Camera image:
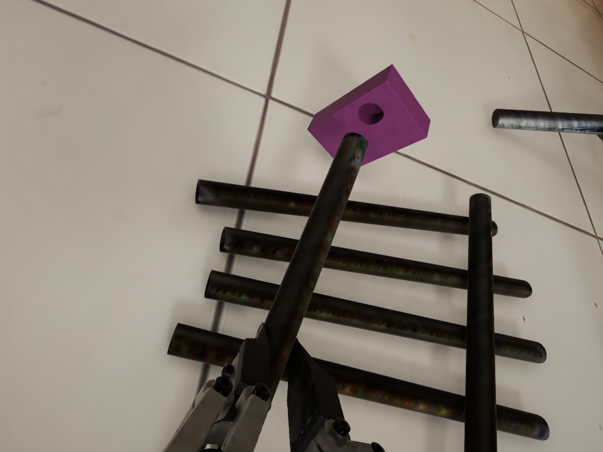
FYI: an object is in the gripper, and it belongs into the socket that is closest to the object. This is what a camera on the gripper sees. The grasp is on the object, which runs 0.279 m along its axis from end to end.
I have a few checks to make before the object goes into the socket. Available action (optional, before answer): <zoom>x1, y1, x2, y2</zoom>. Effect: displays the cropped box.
<zoom>290, 70, 430, 210</zoom>
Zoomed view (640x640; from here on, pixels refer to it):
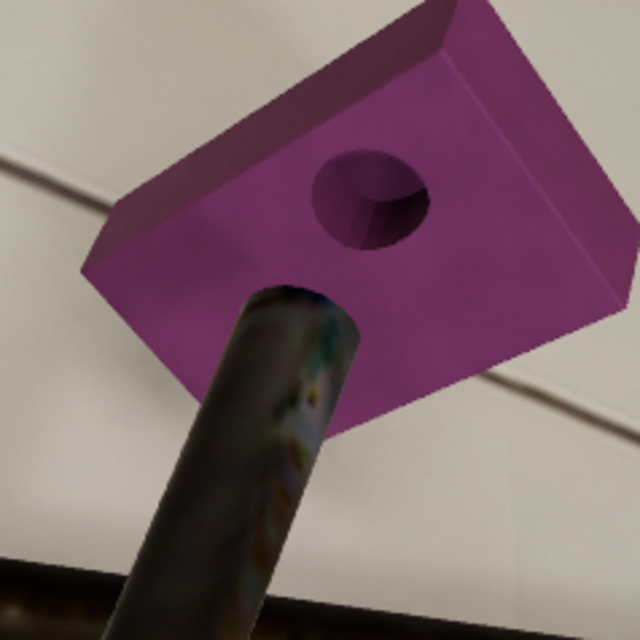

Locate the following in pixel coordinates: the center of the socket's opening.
(369, 201)

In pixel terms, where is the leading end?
(299, 331)

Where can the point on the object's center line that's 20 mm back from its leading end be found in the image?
(259, 432)

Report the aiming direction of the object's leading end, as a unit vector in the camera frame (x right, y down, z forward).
[0.36, -0.83, 0.43]

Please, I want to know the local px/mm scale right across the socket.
6.3

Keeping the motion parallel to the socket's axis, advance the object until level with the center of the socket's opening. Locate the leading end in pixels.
(352, 193)

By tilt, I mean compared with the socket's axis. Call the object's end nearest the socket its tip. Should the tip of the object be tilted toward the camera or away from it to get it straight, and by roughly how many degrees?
Away from the camera, 8°

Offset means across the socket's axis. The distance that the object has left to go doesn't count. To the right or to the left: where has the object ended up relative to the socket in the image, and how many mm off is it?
To the left, 3 mm

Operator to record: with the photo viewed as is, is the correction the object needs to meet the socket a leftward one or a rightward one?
Rightward
